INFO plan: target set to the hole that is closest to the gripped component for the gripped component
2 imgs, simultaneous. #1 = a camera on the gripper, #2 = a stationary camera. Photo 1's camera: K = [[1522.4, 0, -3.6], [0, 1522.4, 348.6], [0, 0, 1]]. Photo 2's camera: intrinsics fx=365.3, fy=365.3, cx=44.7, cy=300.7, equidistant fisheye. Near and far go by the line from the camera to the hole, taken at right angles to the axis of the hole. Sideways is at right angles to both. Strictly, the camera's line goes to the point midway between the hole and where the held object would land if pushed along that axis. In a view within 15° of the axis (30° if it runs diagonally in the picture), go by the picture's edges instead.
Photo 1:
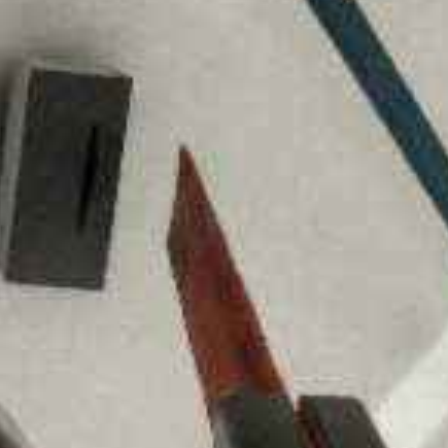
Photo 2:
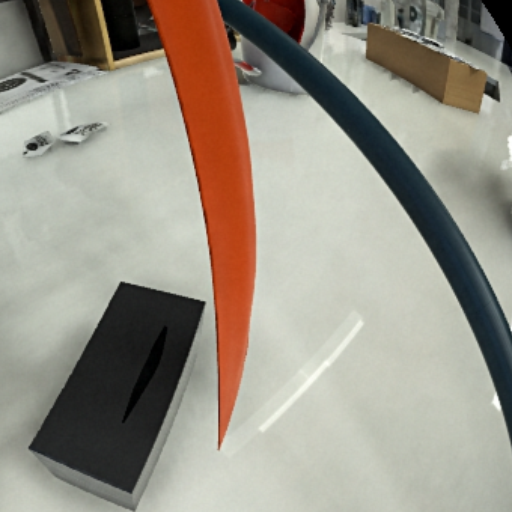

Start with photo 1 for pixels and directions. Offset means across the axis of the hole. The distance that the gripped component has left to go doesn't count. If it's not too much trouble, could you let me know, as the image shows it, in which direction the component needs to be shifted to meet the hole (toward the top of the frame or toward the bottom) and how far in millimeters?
Toward the top of the frame, 3.3 mm

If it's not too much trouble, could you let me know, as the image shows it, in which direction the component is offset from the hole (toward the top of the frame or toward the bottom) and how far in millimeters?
Toward the bottom of the frame, 3.3 mm

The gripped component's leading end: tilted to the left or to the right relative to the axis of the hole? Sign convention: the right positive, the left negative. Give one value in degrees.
9.9

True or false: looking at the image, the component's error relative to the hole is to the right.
True

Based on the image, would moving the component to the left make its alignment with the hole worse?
No

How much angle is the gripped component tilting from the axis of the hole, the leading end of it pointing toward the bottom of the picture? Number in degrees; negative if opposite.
0.7

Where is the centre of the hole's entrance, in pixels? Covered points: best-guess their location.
[88, 180]

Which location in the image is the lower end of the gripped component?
[174, 194]

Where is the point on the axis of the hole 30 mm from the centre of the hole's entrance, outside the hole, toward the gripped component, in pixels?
[112, 204]

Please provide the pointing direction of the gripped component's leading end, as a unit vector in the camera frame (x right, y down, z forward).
[0.06, -0.27, 0.96]

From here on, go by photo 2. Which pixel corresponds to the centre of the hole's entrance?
[148, 371]

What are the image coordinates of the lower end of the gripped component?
[235, 395]

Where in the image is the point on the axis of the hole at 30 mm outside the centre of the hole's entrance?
[145, 280]

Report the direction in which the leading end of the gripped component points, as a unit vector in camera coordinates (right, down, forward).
[0.38, 0.67, 0.64]

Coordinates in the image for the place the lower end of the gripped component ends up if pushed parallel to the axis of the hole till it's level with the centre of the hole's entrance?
[233, 401]

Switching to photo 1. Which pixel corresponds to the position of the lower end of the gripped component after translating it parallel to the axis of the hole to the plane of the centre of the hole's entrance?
[172, 192]

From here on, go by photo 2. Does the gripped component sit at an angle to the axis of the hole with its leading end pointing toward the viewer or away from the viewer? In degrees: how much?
toward, 0.8 degrees
